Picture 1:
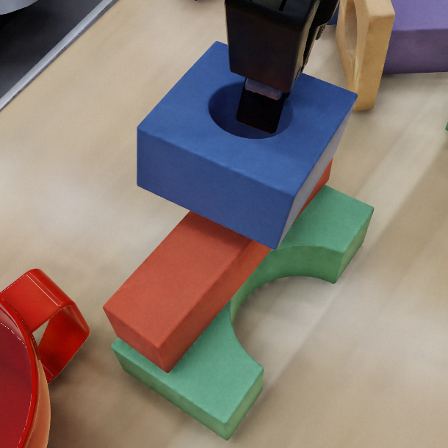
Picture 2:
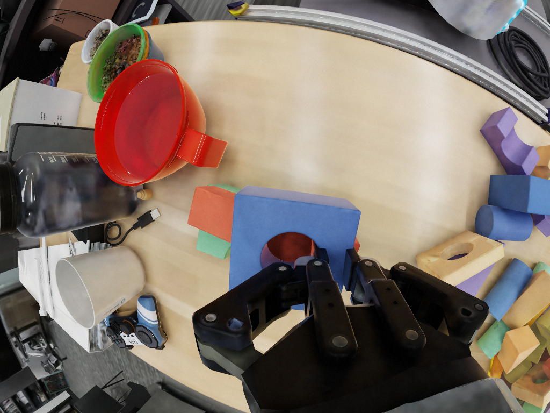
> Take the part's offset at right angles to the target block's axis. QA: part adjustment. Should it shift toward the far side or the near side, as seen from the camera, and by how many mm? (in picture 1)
Near side, 20.5 mm

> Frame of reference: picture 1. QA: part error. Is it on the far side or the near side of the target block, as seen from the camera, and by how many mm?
Far side, 20.5 mm

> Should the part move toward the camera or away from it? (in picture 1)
toward

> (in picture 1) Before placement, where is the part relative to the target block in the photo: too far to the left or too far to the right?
It's too far to the right.

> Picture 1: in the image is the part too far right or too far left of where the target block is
too far right

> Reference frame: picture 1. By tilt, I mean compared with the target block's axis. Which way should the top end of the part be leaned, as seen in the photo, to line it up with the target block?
Left

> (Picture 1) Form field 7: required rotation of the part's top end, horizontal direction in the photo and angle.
Left, 10°

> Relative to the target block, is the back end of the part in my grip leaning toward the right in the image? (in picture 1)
Yes

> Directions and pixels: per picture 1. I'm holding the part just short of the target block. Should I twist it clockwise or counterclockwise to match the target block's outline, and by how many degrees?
Clockwise, 9 degrees.

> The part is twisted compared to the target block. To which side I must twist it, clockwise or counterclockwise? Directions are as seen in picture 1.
Clockwise

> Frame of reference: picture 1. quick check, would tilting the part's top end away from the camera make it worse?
yes

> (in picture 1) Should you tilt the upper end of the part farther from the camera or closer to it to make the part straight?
closer
